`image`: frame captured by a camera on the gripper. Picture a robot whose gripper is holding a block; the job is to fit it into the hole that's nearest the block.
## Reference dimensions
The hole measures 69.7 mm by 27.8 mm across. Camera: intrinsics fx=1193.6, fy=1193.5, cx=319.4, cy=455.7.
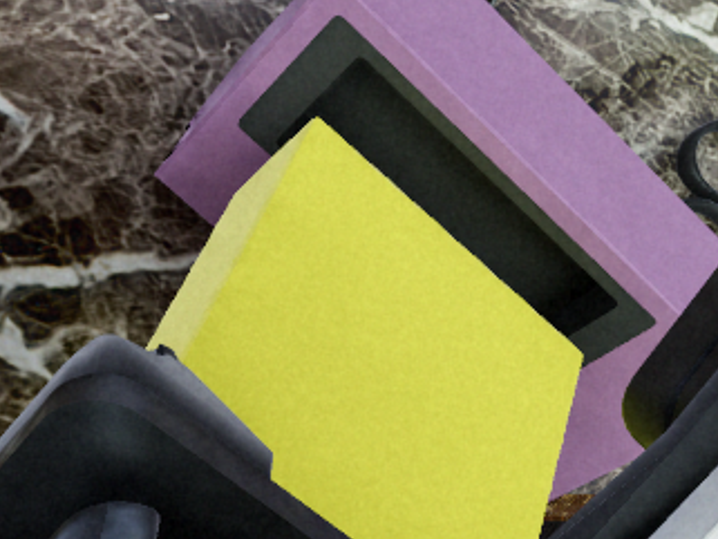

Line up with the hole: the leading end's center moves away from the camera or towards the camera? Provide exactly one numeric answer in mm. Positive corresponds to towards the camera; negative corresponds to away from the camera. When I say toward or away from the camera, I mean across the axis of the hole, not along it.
+2.8

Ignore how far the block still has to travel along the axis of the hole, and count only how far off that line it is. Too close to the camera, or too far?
Too far.

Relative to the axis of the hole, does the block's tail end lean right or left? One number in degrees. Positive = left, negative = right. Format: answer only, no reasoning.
-2.5

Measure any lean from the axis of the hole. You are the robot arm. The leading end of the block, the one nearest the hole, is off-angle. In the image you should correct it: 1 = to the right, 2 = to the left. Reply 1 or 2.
1

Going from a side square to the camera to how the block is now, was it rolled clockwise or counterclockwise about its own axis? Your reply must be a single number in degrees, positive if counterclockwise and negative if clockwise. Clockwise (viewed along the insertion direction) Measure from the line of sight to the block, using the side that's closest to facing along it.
-25.3

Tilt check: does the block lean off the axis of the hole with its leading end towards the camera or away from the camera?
Towards

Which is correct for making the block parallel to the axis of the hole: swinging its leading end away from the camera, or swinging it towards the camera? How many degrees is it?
2.0° away
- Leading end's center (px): (411, 273)
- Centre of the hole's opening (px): (447, 223)
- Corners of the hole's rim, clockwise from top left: (359, 54), (620, 304), (520, 366), (273, 142)
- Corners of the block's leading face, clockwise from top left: (233, 192), (317, 111), (586, 352), (489, 407)
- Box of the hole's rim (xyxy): [273, 54, 620, 366]
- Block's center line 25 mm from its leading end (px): (375, 363)
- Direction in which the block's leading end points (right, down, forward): [0.30, -0.73, 0.61]
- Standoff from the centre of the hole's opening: 14.5 mm
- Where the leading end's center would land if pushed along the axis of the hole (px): (432, 229)
